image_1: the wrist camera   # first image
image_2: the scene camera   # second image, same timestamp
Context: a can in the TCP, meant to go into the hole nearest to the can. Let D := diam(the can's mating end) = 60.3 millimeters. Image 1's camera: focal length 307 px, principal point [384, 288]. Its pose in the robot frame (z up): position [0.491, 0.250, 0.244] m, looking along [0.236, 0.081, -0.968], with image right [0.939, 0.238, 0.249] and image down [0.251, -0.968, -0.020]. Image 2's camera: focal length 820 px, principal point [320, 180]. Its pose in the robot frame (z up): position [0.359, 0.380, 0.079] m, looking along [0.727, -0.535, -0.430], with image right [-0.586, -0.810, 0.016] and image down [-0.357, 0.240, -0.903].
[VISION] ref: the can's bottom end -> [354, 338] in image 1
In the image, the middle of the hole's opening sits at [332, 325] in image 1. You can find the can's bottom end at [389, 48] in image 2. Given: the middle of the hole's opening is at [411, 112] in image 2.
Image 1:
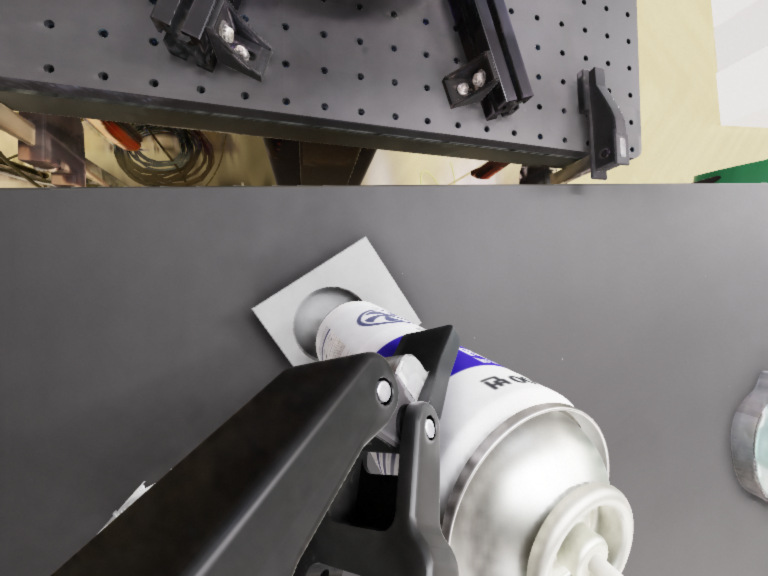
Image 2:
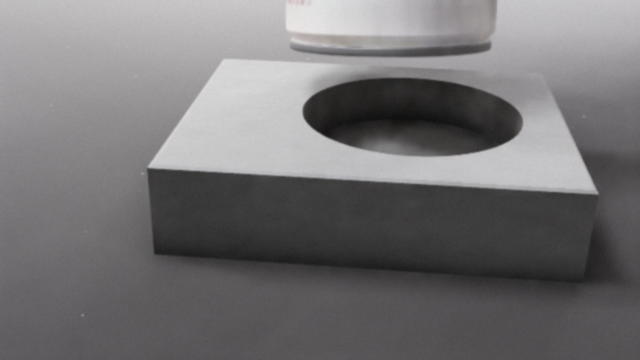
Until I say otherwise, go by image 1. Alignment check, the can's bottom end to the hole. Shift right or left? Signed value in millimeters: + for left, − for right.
15
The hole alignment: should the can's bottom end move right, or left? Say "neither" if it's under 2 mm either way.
left
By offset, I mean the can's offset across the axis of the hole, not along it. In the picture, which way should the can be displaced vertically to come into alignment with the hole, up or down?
Up
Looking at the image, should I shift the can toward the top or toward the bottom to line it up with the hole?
Shift it toward the top of the image.
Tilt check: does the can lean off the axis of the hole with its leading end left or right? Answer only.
left
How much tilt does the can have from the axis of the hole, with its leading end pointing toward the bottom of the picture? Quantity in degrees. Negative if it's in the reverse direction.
-7.9
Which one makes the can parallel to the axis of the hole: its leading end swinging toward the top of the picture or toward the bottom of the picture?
down
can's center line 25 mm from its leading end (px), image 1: [364, 348]
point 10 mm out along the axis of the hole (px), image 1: [333, 326]
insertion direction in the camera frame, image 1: [-0.25, 0.02, 0.97]
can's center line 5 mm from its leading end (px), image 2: [389, 31]
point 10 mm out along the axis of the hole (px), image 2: [414, 78]
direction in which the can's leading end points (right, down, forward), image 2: [0.00, 0.97, 0.24]
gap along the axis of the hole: 13 mm
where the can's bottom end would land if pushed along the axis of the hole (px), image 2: [387, 92]
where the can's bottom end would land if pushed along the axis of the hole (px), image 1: [351, 336]
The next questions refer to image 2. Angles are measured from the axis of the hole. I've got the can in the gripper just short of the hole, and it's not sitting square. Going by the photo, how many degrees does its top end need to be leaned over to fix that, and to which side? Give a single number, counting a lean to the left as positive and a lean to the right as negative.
-2.3°
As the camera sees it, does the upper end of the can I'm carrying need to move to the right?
Yes
